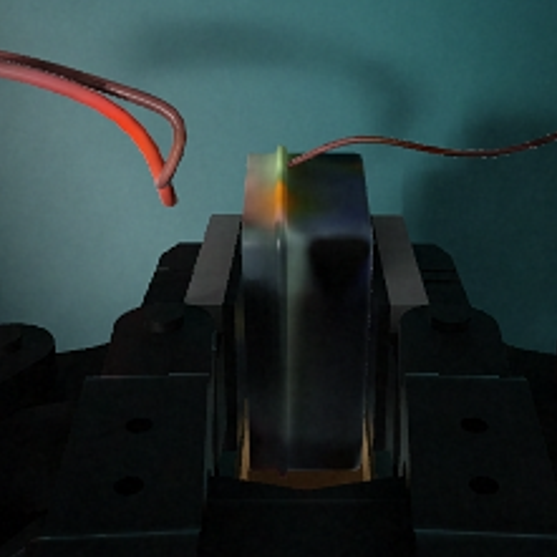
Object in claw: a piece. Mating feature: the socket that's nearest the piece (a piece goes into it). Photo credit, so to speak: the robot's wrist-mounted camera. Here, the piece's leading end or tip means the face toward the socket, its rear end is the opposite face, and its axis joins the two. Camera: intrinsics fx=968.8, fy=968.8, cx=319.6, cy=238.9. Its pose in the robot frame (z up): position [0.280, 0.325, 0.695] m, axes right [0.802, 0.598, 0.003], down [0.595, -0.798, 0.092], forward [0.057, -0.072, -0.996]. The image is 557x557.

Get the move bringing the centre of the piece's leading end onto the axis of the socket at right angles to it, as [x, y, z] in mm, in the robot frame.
[0.1, 0.2, -0.3]
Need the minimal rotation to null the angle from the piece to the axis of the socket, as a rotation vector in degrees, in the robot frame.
[-6, -5, 1]
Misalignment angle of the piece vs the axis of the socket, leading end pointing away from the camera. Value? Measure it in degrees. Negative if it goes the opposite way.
8
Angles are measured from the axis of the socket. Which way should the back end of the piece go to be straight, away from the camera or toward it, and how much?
Away from the camera, 8 degrees.
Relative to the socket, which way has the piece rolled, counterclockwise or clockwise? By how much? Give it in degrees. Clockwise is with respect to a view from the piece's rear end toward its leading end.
1° counterclockwise
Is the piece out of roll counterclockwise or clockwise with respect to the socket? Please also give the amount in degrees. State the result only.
1° counterclockwise
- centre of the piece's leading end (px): (303, 426)
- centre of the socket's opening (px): (305, 450)
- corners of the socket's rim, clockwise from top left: (247, 399), (362, 398), (373, 510), (237, 512)
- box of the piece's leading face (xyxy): [251, 374, 358, 485]
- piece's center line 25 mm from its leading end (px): (303, 309)
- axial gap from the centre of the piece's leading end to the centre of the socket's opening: 5 mm
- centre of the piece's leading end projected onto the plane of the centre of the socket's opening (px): (303, 451)
